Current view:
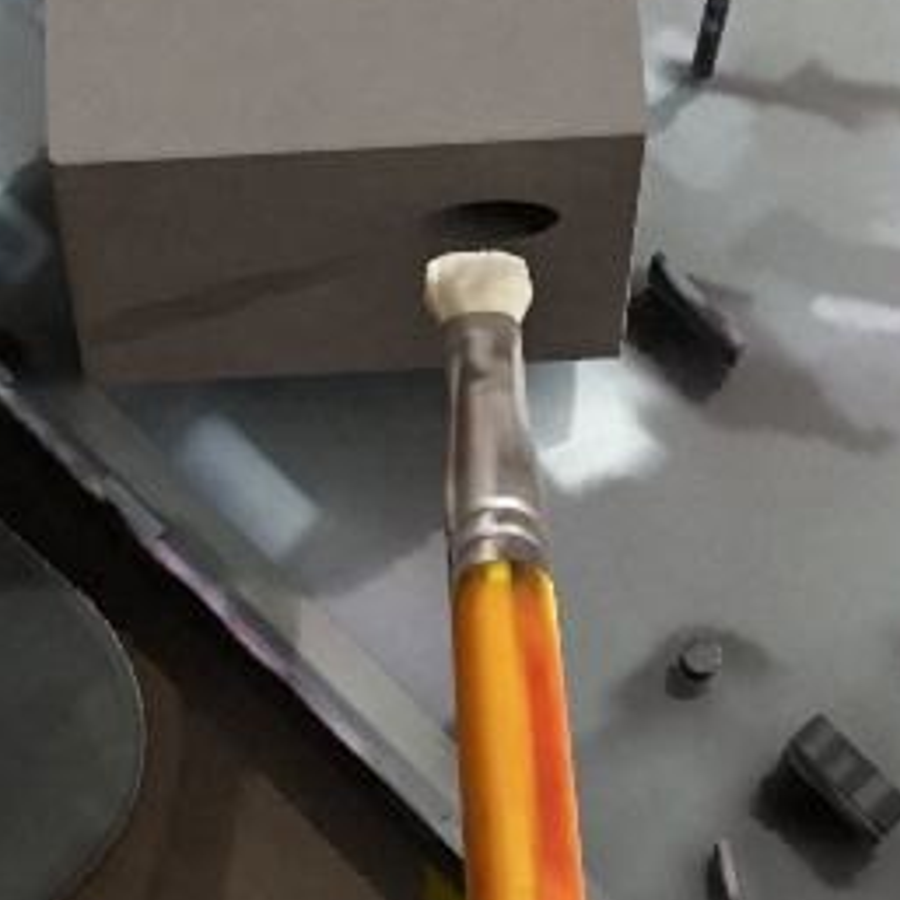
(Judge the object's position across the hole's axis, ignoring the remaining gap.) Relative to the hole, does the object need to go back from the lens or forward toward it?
Back from the lens, 1.8 mm.

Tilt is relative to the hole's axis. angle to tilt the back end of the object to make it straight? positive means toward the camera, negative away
-18.0°

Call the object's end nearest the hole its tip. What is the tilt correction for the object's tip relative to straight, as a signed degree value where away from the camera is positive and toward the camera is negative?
-18.0°

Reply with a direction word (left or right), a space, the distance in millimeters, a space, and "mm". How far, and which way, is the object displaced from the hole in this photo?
left 1.5 mm

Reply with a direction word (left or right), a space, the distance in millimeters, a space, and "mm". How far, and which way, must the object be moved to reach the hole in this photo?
right 1.5 mm

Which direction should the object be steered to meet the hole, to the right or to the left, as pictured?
It should be steered to the right.
